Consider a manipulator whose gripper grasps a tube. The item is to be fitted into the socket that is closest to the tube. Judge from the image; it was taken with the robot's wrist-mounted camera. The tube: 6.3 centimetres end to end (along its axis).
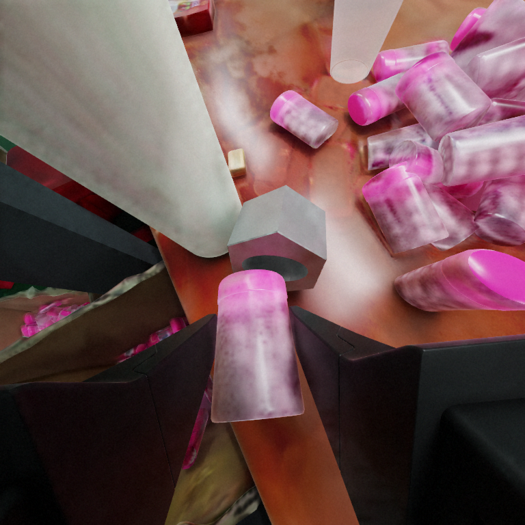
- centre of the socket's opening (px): x=274, y=269
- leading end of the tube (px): x=251, y=278
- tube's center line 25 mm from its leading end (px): x=253, y=320
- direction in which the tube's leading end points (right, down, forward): [-0.08, -0.79, 0.61]
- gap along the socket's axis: 9.1 mm
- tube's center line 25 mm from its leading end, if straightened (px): x=241, y=319
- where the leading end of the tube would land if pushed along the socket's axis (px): x=254, y=265
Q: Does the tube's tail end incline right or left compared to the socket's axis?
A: right
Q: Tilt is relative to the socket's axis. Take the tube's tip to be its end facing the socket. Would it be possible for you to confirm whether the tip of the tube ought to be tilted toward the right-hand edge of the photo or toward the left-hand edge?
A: It ought to be tilted toward the right-hand edge.
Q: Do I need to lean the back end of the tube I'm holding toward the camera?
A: No.
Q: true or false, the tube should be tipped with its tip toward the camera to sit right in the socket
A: true
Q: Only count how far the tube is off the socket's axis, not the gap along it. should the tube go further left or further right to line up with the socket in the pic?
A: further right
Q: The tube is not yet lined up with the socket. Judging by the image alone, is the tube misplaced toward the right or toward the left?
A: Toward the left
